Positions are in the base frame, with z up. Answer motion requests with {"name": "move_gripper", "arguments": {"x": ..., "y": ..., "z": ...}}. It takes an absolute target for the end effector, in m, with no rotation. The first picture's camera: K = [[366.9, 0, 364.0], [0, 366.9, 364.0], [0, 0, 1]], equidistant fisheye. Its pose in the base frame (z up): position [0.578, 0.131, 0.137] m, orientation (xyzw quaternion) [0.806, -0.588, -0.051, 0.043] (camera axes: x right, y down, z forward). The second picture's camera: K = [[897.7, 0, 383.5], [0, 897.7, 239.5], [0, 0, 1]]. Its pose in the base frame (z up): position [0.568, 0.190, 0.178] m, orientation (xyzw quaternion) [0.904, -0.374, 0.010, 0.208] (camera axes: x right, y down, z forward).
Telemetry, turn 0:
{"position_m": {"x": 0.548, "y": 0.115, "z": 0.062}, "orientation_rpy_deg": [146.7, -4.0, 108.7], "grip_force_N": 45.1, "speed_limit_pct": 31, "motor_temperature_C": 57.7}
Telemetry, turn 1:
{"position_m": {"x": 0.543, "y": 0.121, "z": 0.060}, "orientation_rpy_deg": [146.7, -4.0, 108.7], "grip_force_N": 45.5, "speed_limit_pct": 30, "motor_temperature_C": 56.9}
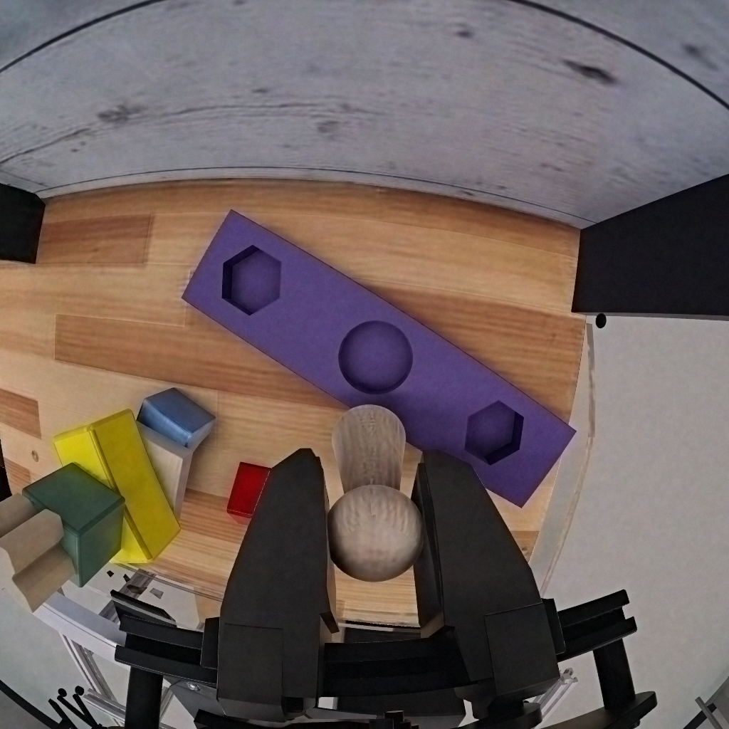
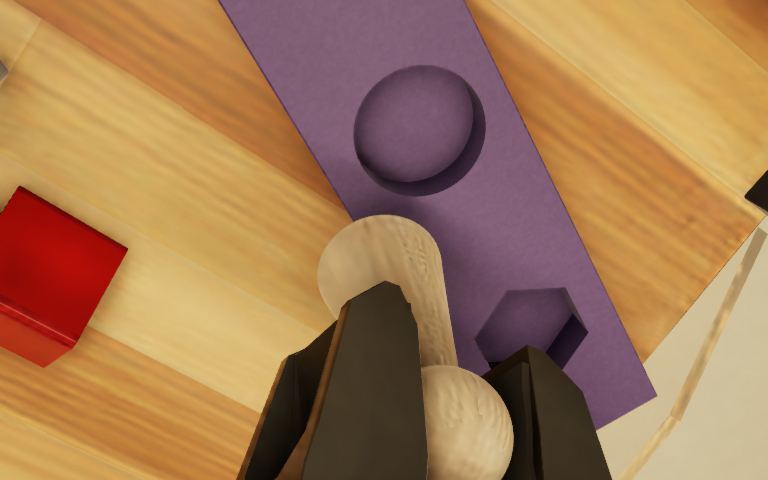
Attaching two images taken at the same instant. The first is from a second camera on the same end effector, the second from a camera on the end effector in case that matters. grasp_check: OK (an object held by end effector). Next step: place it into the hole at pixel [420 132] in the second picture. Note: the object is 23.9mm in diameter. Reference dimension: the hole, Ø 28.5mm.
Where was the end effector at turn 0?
{"x": 0.548, "y": 0.115, "z": 0.062}

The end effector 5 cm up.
{"name": "move_gripper", "arguments": {"x": 0.543, "y": 0.121, "z": 0.110}}
